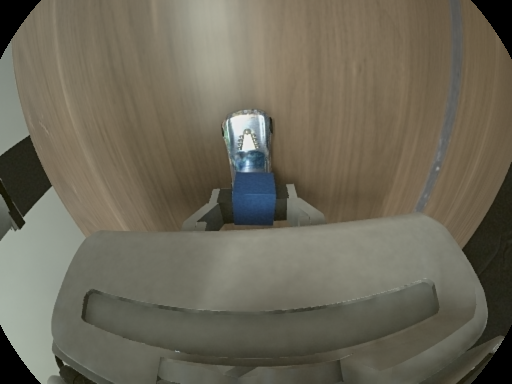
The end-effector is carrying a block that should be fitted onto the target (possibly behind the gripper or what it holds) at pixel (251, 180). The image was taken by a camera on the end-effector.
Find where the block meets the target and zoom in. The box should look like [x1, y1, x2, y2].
[200, 150, 300, 250]
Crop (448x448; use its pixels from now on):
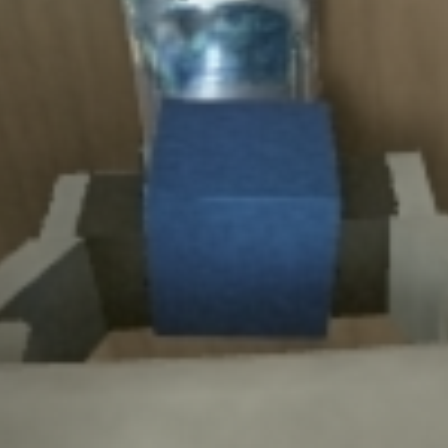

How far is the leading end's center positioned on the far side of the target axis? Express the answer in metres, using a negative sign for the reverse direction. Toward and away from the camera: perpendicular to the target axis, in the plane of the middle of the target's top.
0.0041

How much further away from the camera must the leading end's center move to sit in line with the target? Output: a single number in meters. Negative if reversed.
-0.0041

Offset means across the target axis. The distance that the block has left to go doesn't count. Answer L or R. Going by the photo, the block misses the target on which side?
R

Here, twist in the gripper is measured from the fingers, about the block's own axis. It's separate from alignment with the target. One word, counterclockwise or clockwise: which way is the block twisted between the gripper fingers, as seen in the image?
clockwise

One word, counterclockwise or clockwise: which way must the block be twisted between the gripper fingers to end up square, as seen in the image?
counterclockwise

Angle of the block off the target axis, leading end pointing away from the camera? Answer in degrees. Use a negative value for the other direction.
-0.1

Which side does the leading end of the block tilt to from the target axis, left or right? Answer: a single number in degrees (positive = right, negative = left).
0.5
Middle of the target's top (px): [229, 138]
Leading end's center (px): [242, 167]
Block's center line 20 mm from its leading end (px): [241, 251]
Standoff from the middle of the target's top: 0.0020 m
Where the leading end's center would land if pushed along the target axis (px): [242, 160]
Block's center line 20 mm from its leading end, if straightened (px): [242, 250]
